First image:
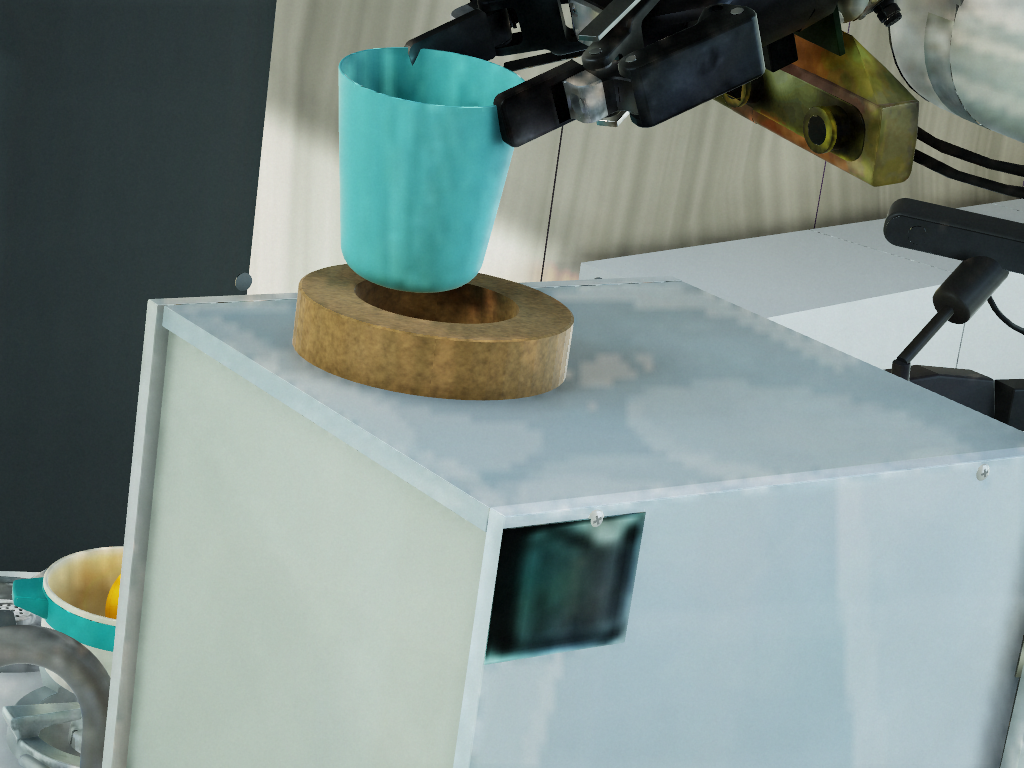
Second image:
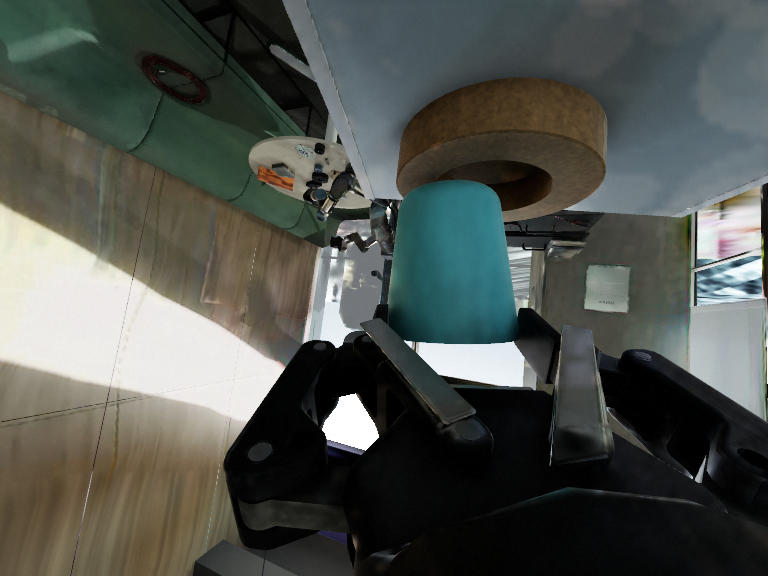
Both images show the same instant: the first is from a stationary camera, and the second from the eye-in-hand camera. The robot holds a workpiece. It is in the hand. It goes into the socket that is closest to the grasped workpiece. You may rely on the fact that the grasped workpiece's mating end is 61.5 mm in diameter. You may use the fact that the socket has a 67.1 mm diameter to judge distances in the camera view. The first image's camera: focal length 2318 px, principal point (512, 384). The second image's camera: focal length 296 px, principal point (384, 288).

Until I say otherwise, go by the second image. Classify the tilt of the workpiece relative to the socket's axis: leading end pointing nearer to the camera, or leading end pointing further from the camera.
Nearer
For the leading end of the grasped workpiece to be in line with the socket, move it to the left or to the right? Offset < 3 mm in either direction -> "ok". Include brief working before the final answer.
Leading end at (447, 193), socket at (488, 191)
Gap along the axis ≈ 4.0 mm
Pushed straight in, it lands at (448, 187)
Its miss has a component of 40.9 px to the left
Scale that way ≈ 1.73 px/mm
Offset = 40.9 / 1.73 = 23.6 mm
Answer: Right
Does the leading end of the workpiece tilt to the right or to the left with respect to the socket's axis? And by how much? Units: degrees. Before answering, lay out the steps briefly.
Leading end at (447, 193)
50 mm back along its center line: (448, 276)
If it were straight, that would be at (439, 275)
The difference has a component of 8.1 px to the right
At about 1.73 px/mm, that's 8.1 / 1.73 = 4.7 mm
Its rear end leans asin(4.7 / 50) = 5° that way, so its leading end points to the left
Answer: Left, 5°
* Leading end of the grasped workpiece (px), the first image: (409, 273)
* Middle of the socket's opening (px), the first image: (437, 299)
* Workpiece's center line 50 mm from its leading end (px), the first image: (423, 158)
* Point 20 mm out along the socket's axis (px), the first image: (443, 251)
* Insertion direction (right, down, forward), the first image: [-0.13, 0.95, 0.29]
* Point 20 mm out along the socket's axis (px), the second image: (486, 223)
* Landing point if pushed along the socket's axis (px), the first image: (408, 282)
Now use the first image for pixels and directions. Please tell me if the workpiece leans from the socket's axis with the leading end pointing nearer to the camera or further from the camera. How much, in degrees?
Further, 7°
